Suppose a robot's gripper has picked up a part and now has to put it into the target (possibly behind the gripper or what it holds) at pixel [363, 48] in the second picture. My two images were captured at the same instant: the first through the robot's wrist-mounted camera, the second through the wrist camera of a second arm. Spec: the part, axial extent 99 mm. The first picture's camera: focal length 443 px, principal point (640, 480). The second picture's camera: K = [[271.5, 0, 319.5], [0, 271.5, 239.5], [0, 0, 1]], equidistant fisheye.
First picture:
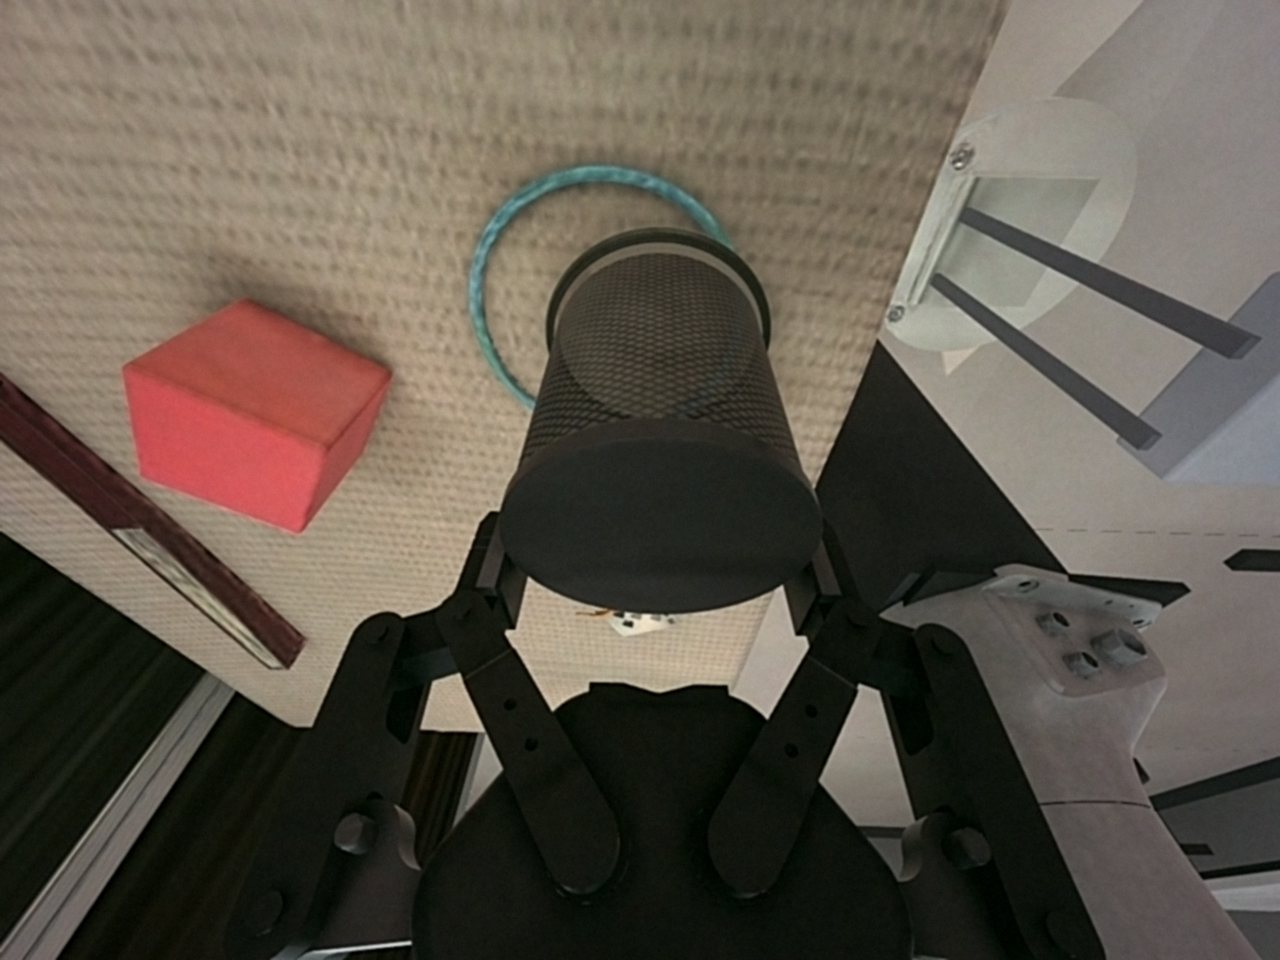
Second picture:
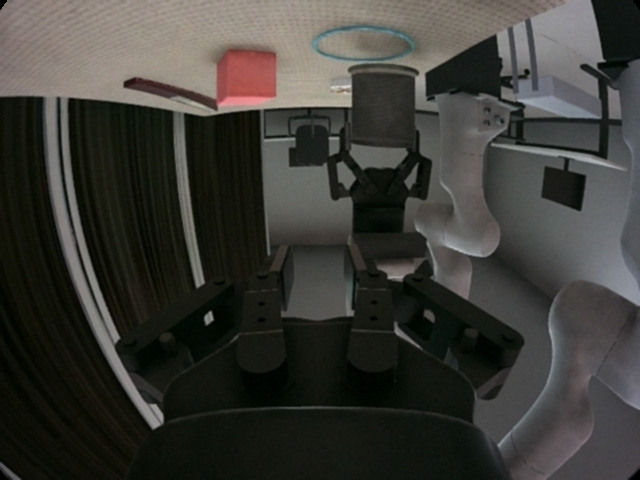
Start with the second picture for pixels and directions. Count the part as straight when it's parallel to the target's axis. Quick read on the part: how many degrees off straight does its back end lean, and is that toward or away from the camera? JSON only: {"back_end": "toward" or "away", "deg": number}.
{"back_end": "away", "deg": 7}
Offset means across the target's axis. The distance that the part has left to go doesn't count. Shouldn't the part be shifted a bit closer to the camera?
No
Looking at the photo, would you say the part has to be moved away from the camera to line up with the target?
Yes
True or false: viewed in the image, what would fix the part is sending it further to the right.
False
